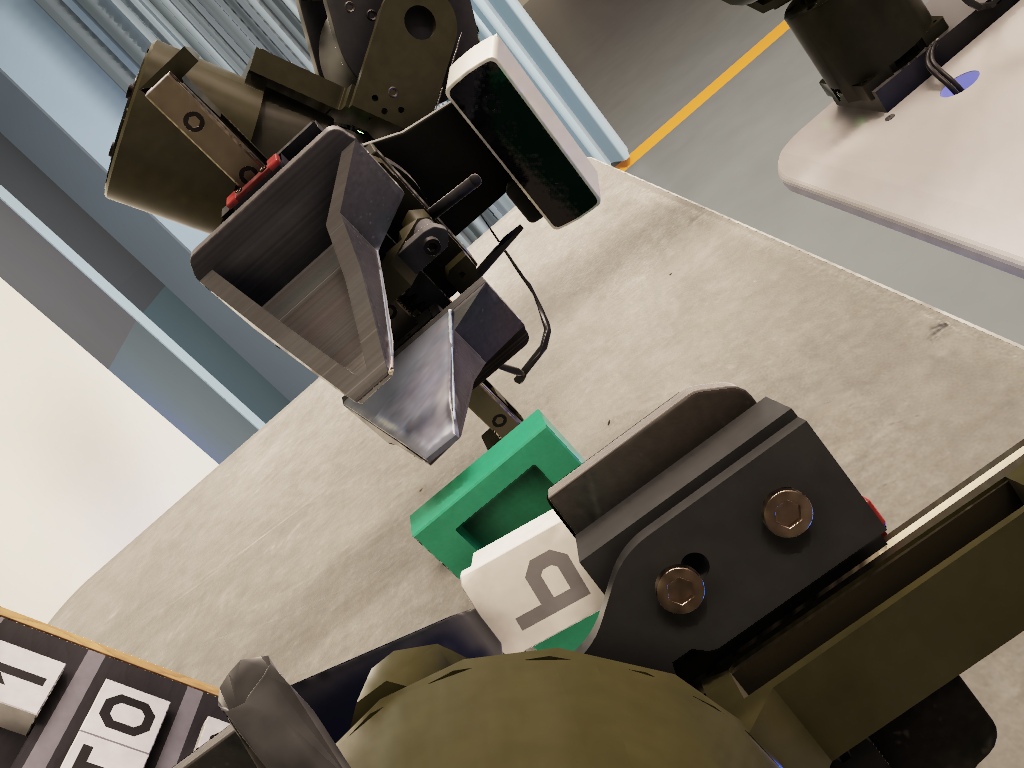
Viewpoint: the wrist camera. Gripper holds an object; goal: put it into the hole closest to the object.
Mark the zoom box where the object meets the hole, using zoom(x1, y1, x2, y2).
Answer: zoom(330, 360, 650, 680)
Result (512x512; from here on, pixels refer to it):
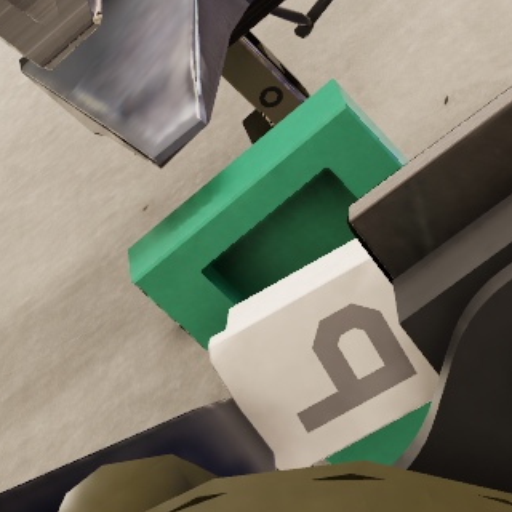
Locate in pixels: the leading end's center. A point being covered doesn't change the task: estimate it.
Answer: [336, 334]
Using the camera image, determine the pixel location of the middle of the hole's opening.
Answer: [313, 269]
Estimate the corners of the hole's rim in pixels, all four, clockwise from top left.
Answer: [199, 271], [326, 166], [423, 267], [299, 366]
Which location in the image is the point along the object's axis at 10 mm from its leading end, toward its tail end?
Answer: [338, 360]
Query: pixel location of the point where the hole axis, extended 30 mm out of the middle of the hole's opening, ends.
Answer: [351, 377]
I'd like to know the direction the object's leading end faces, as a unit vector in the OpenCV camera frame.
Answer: [0.01, -0.15, 0.99]
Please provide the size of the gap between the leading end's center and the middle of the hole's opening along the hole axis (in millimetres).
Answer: 24
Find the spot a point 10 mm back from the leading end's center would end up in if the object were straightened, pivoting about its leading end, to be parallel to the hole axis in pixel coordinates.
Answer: [350, 374]
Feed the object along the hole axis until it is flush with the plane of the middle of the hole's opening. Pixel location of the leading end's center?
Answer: [306, 250]
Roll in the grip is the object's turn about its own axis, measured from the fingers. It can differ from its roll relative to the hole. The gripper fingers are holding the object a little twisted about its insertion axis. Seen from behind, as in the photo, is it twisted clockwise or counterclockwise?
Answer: Clockwise
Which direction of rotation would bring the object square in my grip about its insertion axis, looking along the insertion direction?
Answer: Counterclockwise
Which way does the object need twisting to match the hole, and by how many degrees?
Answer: Counterclockwise, 10°
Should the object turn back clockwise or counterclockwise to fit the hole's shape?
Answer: counterclockwise
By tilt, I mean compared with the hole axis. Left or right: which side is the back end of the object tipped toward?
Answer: Left
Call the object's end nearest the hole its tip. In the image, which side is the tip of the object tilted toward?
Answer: Right
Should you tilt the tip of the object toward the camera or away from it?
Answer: toward
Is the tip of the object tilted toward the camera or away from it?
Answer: away
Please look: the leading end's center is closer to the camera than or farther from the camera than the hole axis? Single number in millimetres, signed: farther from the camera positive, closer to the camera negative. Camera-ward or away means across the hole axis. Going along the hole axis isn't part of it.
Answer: -4
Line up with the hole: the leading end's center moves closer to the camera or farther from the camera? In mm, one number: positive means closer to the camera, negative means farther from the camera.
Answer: -4
